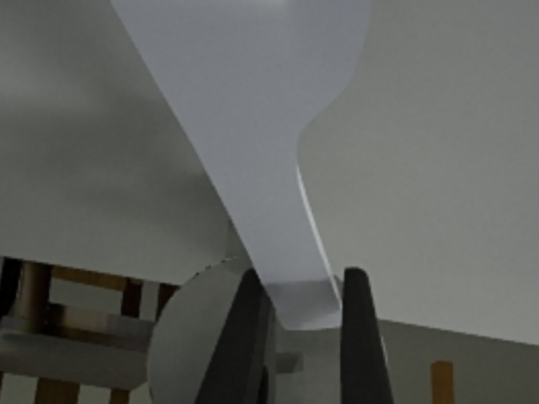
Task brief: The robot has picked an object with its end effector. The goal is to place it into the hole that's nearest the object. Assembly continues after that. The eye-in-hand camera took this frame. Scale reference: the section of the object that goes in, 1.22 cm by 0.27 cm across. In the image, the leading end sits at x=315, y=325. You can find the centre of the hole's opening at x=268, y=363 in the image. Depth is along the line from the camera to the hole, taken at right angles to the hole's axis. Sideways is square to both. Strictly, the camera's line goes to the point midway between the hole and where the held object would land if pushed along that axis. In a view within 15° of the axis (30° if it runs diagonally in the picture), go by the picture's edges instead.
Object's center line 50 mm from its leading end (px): x=292, y=245
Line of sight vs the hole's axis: 16°

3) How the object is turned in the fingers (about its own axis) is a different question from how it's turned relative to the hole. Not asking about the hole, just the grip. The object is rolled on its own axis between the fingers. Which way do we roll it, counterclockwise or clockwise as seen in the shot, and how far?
Clockwise, 5°

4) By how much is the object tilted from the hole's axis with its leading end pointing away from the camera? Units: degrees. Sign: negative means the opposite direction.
+9

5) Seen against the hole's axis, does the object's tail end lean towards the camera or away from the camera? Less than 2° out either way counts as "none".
Towards

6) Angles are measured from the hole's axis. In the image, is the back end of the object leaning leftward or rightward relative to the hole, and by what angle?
Leftward, 9°

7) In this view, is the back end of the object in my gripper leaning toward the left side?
Yes
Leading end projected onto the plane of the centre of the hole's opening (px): x=309, y=336
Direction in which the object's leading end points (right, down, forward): [0.13, 0.23, 0.96]

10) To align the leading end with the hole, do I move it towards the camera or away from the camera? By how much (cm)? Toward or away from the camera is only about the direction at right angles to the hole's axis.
Towards, 0.89 cm
